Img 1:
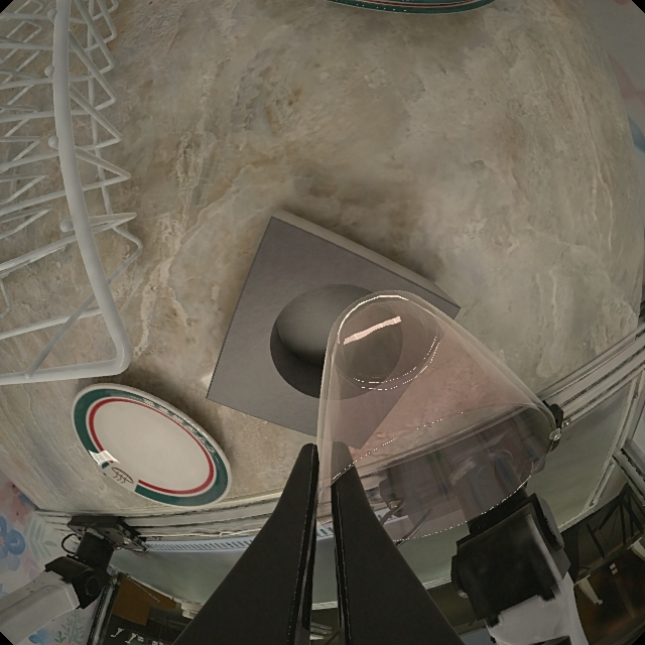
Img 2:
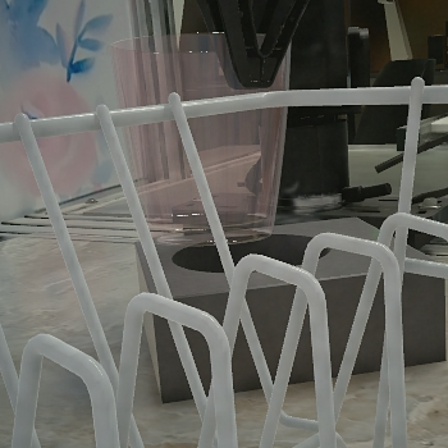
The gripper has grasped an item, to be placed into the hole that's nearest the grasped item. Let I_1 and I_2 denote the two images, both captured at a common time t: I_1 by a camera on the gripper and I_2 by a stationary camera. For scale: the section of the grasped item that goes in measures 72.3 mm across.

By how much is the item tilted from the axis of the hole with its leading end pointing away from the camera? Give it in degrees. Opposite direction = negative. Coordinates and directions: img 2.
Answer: -5
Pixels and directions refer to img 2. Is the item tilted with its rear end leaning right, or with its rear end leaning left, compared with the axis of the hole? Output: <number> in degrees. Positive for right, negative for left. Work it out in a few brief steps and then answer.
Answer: Leading end at [209, 237]
50 mm back along its center line: [204, 132]
If it were straight, that would be at [200, 133]
The difference has a component of 4.1 px right
At about 2.13 px/mm, that's 4.1 / 2.13 = 1.9 mm
Its rear end leans asin(1.9 / 50) = 2° that way, so its leading end points left
Answer: 2
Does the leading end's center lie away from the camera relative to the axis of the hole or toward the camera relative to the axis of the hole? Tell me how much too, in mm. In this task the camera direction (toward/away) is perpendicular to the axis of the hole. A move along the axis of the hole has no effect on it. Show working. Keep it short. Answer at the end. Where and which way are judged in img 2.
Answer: Img 2: leading end at [209, 237], hole at [251, 251]
Img 1: leading end at [384, 341], hole at [337, 348]
Let g be the gap along the axis, d the offset away from img 2's camera, and s the offset to the right in img 2
s ≈ -19.1 mm
In img 2 it looks 8.3 mm out along the axis: 0.97 g + 0.23 d + 0.01 s = 8.3
In img 1 it looks 25.7 mm across the axis (right is positive): 0.75 d - 0.66 s = 25.7
Solving: g = 4.6 mm, d = 17.5 mm
Answer: away, 17.5 mm
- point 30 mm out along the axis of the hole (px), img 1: [341, 380]
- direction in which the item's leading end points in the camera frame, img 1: [-0.07, -0.49, 0.87]
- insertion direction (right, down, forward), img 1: [-0.02, -0.43, 0.90]
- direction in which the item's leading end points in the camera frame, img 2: [0.04, 0.99, 0.16]
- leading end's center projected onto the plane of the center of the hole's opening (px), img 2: [210, 246]
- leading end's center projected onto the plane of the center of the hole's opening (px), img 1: [383, 337]
